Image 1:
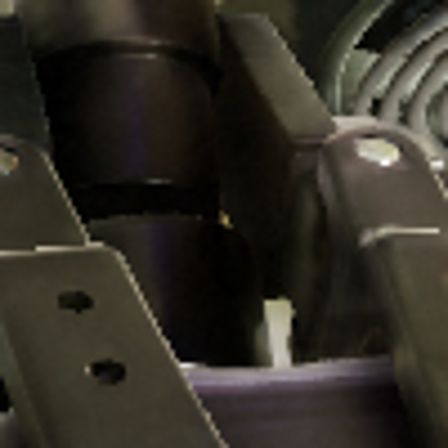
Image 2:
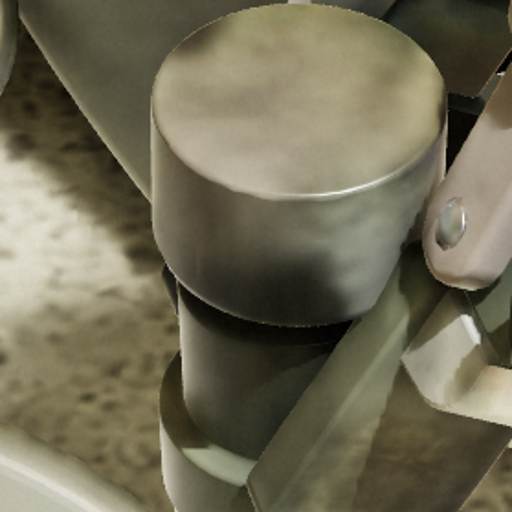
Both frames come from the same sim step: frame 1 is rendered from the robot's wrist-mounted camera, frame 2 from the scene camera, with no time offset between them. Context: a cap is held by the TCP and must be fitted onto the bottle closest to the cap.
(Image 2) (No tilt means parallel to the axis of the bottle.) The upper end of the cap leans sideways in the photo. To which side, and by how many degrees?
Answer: Right, 2°
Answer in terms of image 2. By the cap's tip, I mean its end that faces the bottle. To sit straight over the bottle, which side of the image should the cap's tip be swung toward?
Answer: Right
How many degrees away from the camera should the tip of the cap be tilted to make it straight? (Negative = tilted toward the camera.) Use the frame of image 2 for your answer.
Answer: -2°
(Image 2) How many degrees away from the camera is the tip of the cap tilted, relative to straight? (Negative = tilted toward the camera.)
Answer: 2°
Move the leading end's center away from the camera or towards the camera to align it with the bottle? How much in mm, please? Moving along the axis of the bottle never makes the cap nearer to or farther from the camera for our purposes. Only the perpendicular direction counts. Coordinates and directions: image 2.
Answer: 0.6 mm away
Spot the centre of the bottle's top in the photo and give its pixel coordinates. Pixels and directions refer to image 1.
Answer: (125, 227)
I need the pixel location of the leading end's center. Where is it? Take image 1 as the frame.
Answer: (134, 267)
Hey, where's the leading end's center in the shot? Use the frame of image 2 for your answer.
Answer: (296, 232)
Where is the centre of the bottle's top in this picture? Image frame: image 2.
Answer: (293, 268)
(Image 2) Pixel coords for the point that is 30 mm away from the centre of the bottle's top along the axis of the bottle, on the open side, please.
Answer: (285, 49)
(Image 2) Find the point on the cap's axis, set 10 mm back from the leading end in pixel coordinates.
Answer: (298, 161)
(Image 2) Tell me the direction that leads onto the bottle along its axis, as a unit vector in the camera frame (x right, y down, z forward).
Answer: [0.02, 0.74, 0.67]
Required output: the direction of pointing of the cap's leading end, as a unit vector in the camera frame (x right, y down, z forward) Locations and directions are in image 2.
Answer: [-0.02, 0.72, 0.69]
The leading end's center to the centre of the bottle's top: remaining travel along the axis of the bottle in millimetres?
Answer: 5.7 mm
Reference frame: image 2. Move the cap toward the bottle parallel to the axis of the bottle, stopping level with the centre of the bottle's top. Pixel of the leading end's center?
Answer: (298, 272)
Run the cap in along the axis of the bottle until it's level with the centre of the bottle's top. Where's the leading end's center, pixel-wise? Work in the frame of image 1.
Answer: (131, 226)
